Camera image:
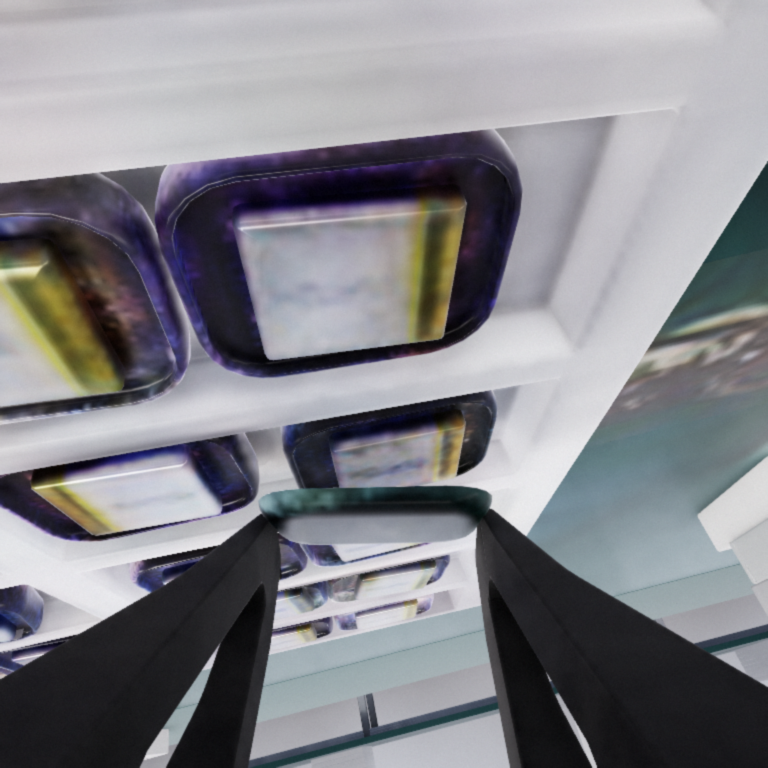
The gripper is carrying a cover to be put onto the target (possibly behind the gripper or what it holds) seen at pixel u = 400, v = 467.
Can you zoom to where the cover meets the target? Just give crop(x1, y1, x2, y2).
crop(180, 310, 520, 650)
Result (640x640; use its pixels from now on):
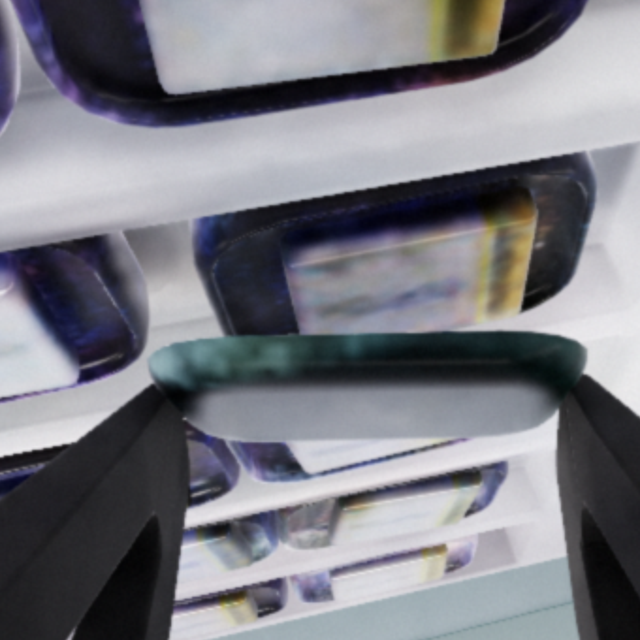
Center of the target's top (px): x=415, y=297
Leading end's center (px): x=369, y=379
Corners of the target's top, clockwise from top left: x=284, y=270, x=543, y=217, x=523, y=319, x=306, y=365
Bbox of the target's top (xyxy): [284, 217, 543, 365]
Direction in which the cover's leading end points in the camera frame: [-0.02, -0.89, 0.45]
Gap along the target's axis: 9.4 mm
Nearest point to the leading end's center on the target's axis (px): x=434, y=369
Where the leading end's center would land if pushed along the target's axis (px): x=353, y=305
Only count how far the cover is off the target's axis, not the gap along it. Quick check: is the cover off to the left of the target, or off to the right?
It's off to the left.
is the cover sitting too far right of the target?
no
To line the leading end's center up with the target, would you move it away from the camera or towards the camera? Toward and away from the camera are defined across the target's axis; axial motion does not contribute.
Away
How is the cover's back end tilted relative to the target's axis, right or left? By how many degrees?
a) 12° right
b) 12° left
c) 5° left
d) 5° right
b
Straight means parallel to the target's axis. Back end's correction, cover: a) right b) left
a
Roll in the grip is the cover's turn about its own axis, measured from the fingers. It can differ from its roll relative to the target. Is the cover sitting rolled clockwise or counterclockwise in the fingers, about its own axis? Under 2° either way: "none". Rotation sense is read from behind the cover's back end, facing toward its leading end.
none
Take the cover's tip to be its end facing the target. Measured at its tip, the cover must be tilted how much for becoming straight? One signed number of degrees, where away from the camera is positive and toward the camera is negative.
+7°
